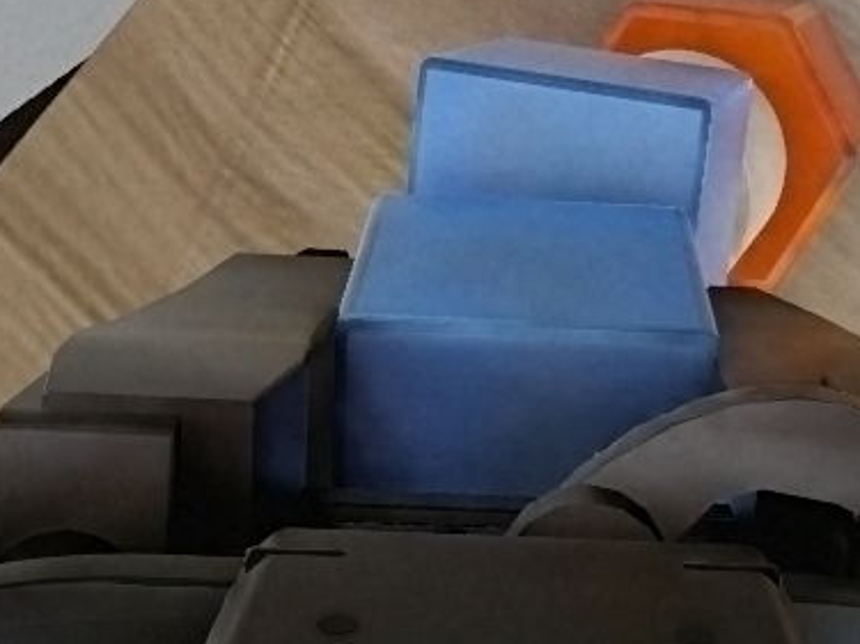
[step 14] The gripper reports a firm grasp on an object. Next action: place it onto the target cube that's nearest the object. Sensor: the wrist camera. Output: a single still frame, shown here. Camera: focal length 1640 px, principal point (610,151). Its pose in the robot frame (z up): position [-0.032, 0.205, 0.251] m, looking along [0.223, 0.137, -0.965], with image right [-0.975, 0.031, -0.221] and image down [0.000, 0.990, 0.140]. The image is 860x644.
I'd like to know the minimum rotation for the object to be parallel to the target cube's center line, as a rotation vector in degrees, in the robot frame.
[9, 15, 0]

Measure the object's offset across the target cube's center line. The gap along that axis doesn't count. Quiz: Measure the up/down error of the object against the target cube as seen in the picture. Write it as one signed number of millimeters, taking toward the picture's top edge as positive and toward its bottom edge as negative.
-10.5 mm

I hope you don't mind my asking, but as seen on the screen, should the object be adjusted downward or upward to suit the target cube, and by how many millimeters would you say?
Upward, 10.5 mm

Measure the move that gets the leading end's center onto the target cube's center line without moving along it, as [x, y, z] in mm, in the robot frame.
[-0.8, -10.5, 0.0]

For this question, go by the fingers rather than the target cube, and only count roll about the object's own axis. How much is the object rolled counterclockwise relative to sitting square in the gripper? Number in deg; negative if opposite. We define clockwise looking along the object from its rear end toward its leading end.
0

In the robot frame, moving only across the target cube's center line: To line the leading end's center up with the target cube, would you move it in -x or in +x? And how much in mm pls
-x, 0.8 mm

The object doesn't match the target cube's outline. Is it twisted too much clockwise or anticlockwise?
anticlockwise

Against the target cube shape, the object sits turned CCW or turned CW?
CCW

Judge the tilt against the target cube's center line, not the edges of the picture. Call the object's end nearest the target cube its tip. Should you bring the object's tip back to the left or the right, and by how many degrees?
The right, 15°

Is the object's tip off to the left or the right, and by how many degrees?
The left, 15°

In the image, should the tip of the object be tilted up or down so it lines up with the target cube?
down
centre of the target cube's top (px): (547,219)
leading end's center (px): (523,342)
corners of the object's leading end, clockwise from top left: (372,187), (689,204), (665,487), (364,475)
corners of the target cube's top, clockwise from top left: (417,54), (716,100), (677,385), (388,330)
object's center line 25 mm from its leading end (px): (519,469)
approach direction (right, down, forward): [0.22, -0.14, 0.97]
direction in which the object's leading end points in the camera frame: [-0.04, -0.29, 0.96]
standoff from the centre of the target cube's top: 7.1 mm
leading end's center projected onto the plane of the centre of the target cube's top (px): (543,324)
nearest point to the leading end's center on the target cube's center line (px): (527,233)
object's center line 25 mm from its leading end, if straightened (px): (437,422)
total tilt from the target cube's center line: 17 degrees
